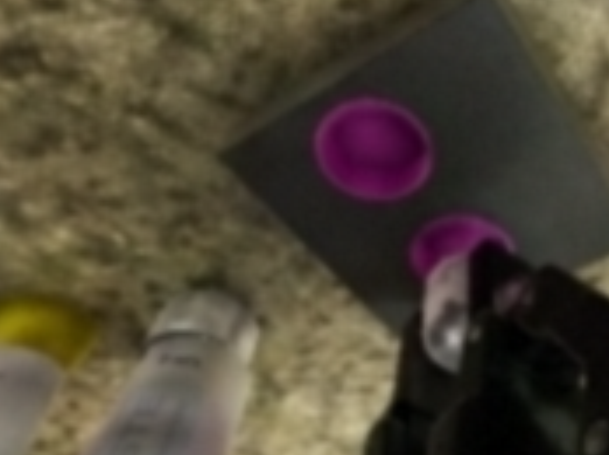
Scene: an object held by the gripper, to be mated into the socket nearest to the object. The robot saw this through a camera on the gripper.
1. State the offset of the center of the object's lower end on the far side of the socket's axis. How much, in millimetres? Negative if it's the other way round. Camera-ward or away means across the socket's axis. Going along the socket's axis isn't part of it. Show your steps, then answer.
Leading end at (473, 291), socket at (461, 257)
Gap along the axis ≈ 16.3 mm
Pushed straight in, it lands at (475, 255)
Its miss has a component of 2.5 px nearer to the camera
Scale that way ≈ 2.38 px/mm
Offset = 2.5 / 2.38 = 1.1 mm
Answer: -1.1
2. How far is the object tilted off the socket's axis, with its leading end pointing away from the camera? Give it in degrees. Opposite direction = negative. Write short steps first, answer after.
If it were straight, the object would be seen about 43° from end-on
It's seen about 38° from end-on
Its tail end leans 43 - 38 = 5° nearer to the camera, so its leading end points further from the camera
Answer: +5
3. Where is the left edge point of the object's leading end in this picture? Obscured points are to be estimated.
(425, 289)
